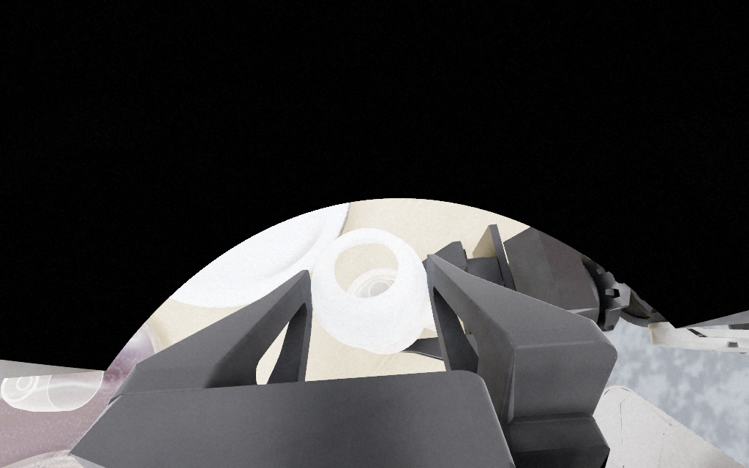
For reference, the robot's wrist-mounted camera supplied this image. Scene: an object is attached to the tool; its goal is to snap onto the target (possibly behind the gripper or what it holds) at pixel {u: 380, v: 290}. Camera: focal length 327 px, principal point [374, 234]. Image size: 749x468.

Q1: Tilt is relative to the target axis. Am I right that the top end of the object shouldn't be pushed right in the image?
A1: No
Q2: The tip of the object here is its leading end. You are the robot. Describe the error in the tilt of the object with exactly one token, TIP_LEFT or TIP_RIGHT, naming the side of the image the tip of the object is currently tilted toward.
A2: TIP_RIGHT
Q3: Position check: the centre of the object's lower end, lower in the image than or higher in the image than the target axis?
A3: lower
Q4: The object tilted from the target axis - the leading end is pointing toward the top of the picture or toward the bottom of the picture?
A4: down
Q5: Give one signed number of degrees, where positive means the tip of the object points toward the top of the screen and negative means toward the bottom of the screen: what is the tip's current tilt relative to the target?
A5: -8
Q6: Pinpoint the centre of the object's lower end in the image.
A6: [369, 288]
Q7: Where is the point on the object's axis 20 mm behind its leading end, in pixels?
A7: [366, 270]
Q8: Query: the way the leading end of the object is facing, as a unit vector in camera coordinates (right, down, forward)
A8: [0.05, 0.51, 0.86]
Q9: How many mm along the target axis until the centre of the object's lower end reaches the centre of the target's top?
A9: Hard to tell when looking along the axis: probably 11 to 28 mm. A side view would help.
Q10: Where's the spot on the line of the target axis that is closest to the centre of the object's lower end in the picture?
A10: [380, 282]
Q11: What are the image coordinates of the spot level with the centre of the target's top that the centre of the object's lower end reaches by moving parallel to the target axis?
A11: [370, 296]
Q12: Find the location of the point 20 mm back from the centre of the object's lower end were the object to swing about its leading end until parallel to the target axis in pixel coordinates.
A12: [368, 277]
